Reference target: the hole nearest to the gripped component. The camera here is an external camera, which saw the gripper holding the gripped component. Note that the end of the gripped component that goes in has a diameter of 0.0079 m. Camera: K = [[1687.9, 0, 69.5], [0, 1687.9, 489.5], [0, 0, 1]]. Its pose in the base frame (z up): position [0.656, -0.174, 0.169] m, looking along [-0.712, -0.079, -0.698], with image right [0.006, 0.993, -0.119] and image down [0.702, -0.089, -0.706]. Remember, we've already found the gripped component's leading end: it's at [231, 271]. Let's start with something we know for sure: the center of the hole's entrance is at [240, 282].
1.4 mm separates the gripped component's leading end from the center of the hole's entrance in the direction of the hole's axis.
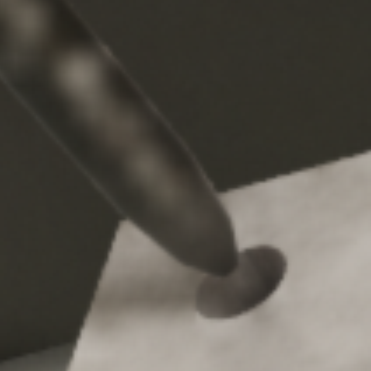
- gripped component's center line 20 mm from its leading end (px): [86, 101]
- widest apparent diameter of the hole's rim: 103 px
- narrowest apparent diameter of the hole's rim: 57 px
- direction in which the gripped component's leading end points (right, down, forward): [0.62, 0.61, 0.48]
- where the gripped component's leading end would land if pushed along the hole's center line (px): [238, 282]
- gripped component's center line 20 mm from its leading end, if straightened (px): [116, 92]
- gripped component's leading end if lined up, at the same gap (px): [232, 271]
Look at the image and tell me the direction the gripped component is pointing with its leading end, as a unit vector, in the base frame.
[0.09, 0.53, -0.85]
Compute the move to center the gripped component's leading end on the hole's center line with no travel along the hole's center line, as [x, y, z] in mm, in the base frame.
[0.1, 0.1, 0.1]
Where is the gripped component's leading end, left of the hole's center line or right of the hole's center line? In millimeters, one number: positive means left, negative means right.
0.1
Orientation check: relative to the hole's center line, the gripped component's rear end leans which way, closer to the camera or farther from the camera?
farther
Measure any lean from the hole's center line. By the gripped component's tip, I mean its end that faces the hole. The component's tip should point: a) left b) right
a
